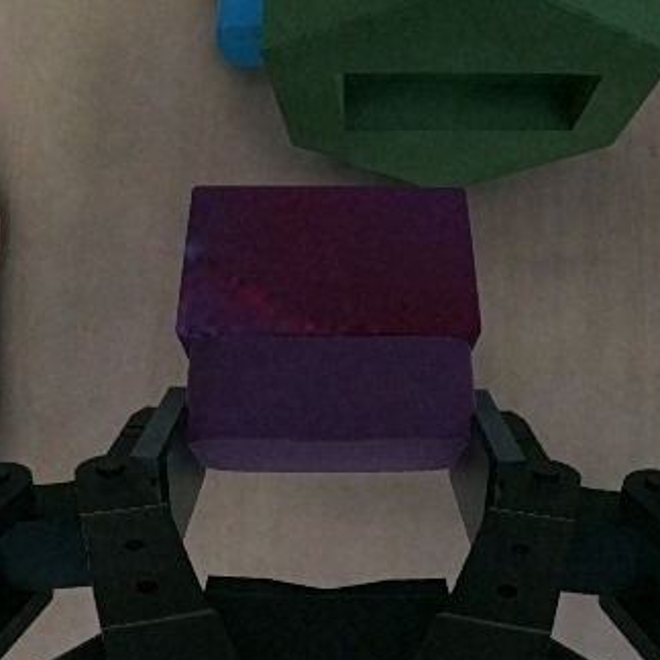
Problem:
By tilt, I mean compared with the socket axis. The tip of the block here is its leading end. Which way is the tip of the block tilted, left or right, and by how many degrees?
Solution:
Left, 3 degrees
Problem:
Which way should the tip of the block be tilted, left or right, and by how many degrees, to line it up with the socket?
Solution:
Right, 3 degrees
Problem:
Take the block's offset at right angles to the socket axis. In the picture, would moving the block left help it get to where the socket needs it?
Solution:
No
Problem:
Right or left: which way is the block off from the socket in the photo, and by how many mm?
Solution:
Left, 34.6 mm
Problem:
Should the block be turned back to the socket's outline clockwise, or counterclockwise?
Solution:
counterclockwise
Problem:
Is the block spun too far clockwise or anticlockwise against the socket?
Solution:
clockwise
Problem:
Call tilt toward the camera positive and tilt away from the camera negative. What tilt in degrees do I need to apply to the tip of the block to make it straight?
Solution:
+16°
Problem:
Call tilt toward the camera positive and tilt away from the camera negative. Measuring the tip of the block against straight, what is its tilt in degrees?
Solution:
-16°
